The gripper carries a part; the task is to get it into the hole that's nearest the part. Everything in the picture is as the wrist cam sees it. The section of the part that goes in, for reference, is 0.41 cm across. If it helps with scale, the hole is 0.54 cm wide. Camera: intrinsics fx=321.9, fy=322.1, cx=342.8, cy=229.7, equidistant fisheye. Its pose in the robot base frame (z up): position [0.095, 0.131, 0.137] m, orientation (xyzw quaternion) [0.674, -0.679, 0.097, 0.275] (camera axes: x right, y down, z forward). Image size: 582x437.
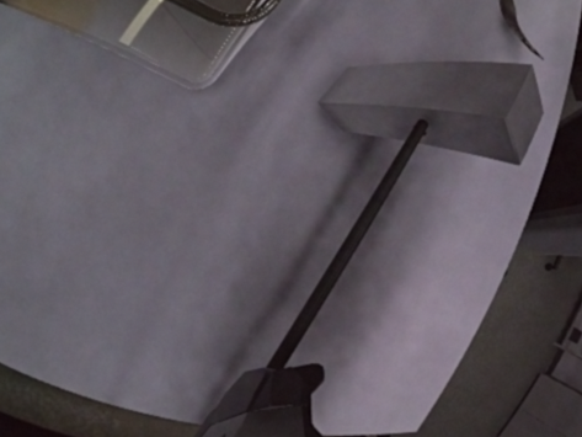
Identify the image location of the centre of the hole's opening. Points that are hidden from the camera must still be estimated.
x=419, y=130

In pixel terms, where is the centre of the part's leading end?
x=424, y=121

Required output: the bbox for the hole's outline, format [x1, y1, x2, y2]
[413, 125, 426, 135]

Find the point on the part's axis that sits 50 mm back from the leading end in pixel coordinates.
x=344, y=254

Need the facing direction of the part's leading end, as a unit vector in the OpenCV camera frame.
[0.52, -0.85, 0.11]

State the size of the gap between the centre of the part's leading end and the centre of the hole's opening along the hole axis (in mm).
0.3 mm

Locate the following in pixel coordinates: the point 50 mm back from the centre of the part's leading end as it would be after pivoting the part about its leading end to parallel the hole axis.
x=336, y=249

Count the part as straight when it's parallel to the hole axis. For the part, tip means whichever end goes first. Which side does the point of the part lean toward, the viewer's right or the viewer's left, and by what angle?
The viewer's left, 3°

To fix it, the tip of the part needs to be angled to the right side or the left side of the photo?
It needs to be angled to the right side.

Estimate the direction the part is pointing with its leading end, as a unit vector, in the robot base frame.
[0.83, -0.56, -0.03]

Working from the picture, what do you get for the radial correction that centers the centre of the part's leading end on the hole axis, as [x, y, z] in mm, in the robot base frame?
[-2.8, -3.8, -6.1]

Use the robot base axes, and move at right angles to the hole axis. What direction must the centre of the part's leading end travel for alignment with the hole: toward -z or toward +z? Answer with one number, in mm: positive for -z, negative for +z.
6.1

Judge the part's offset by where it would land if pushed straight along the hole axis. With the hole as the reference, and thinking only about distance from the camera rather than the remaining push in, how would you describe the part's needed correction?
Further from the camera
